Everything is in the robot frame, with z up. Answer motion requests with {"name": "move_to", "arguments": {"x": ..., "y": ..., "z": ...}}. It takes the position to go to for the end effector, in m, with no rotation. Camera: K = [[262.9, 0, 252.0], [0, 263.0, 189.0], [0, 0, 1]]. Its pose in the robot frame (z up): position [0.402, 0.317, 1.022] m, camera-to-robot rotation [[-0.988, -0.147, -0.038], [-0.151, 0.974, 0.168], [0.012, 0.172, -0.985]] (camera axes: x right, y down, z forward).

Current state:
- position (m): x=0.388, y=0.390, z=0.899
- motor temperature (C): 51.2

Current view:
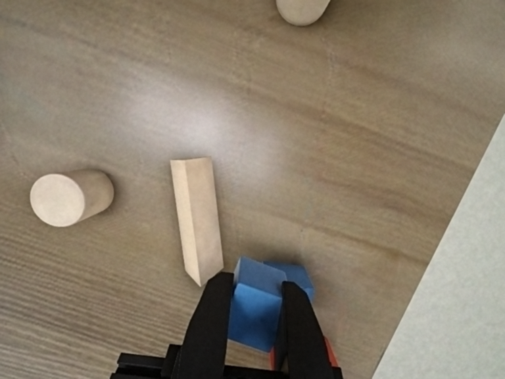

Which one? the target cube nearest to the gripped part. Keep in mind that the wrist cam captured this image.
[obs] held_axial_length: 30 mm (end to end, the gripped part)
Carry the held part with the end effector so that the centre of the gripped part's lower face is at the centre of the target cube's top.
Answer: {"name": "move_to", "arguments": {"x": 0.367, "y": 0.403, "z": 0.898}}
